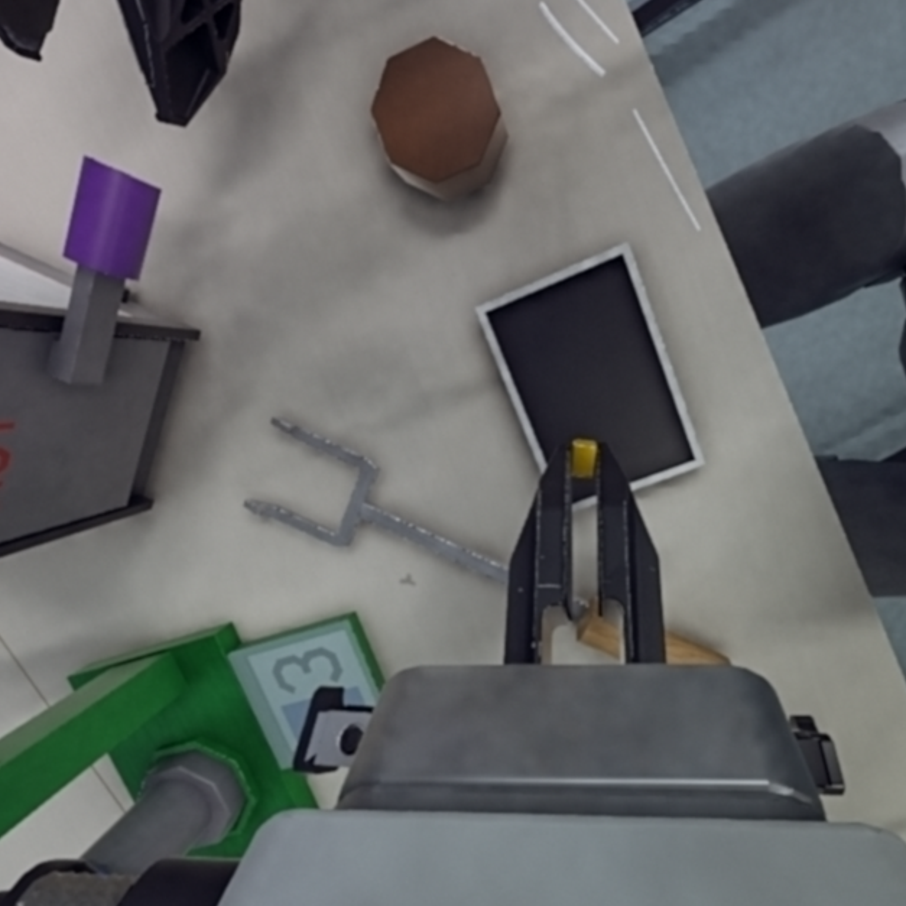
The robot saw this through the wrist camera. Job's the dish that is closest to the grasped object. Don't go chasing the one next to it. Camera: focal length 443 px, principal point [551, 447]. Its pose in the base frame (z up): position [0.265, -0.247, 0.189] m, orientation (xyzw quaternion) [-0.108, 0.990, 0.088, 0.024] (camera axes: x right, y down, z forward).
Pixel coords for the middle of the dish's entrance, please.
[591, 387]
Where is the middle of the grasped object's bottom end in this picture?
[583, 455]
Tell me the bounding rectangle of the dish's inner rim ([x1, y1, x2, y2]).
[483, 251, 696, 508]
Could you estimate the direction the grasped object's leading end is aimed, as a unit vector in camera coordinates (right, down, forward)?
[0.08, -0.19, 0.98]
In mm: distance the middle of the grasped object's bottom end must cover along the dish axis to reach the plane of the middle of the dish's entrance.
Hard to tell when looking along the axis: probably 25 to 44 mm. A side view would settle it.
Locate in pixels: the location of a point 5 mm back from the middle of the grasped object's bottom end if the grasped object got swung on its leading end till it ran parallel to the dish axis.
[583, 458]
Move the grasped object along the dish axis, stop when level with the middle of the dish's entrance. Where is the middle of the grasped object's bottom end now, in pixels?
[583, 441]
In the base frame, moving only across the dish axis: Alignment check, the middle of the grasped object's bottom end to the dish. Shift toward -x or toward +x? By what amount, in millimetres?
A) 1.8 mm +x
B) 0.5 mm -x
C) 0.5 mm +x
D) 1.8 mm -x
A
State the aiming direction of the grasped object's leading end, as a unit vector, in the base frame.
[-0.01, -0.02, -1.00]
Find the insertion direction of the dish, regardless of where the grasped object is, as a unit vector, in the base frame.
[0.00, 0.00, -1.00]
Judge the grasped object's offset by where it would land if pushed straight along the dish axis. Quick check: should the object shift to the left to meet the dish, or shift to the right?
It should shift to the right.
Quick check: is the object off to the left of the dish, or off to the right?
It's off to the left.
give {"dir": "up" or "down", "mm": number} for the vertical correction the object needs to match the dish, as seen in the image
{"dir": "up", "mm": 22.0}
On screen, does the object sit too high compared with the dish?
No
